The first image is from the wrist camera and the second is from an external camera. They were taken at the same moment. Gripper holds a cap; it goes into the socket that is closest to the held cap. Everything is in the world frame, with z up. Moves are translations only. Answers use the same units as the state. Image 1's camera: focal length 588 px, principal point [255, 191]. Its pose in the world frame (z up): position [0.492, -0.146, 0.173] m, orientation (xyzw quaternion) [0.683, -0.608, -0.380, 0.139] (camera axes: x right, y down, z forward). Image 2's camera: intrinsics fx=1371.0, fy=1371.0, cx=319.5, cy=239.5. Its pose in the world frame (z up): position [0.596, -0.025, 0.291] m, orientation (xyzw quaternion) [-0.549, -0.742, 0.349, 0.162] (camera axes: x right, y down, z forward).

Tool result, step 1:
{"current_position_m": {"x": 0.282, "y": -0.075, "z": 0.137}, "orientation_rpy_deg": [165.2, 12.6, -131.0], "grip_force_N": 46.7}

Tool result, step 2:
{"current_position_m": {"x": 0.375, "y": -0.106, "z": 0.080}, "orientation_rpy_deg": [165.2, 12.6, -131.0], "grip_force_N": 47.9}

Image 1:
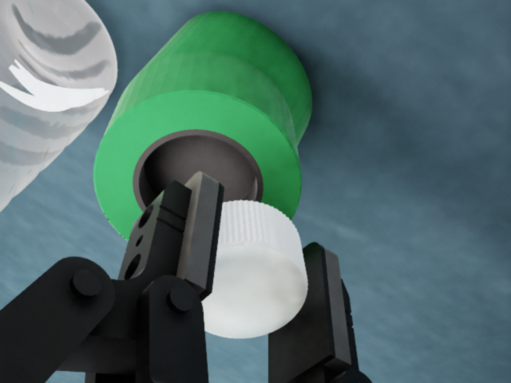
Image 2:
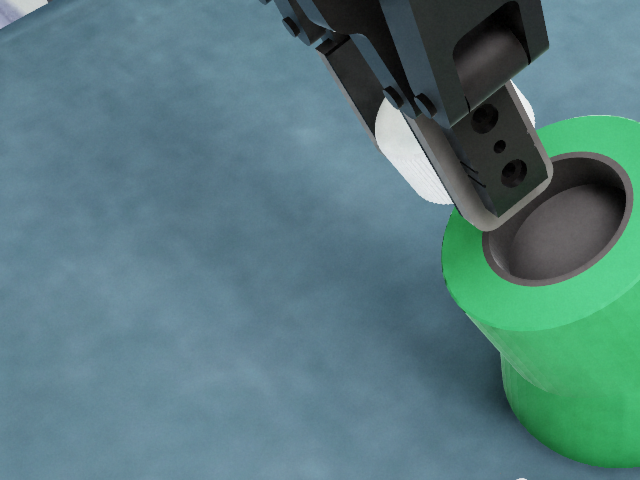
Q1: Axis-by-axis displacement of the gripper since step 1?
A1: {"x": 0.093, "y": -0.031, "z": -0.057}
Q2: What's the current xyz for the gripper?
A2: {"x": 0.375, "y": -0.106, "z": 0.080}
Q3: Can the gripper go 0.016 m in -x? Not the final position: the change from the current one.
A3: {"x": -0.016, "y": 0.000, "z": 0.000}
